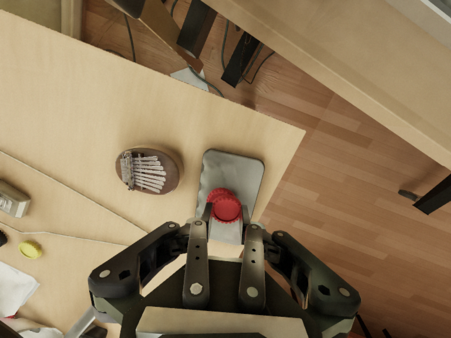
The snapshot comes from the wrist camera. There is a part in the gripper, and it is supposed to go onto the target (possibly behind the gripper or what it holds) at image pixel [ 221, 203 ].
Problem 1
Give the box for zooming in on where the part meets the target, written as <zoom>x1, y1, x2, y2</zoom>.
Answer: <zoom>180, 150, 280, 250</zoom>
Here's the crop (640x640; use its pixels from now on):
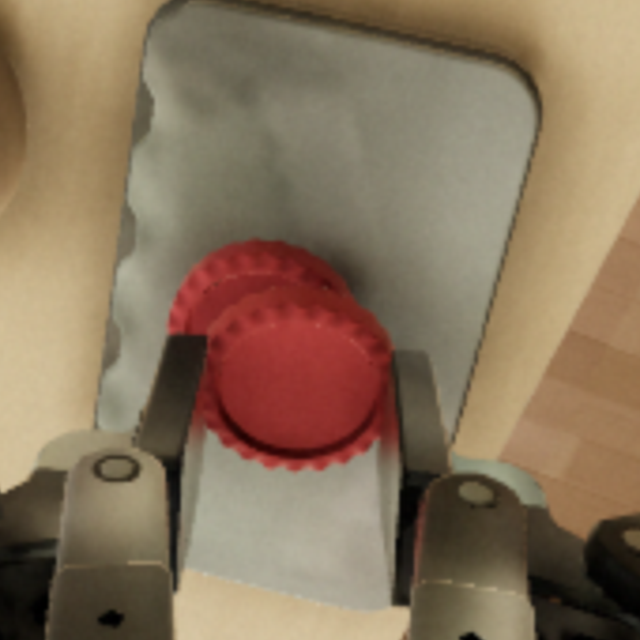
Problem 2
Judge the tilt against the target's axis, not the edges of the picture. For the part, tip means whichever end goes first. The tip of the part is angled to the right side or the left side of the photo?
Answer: It is angled to the left side.
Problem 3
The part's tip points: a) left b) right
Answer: a
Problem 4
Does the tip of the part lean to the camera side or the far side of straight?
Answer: It leans to the camera side, by 4°.
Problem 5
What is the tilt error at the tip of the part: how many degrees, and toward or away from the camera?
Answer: 4° toward the camera
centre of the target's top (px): (261, 342)
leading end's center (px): (298, 368)
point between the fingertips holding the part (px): (295, 394)
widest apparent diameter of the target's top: 195 px
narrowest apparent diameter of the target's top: 167 px
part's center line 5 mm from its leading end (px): (297, 387)
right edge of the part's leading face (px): (395, 385)
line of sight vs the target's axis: 32 degrees
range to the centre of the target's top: 18.8 cm
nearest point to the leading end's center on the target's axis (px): (256, 360)
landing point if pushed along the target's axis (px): (301, 350)
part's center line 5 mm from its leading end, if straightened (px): (294, 385)
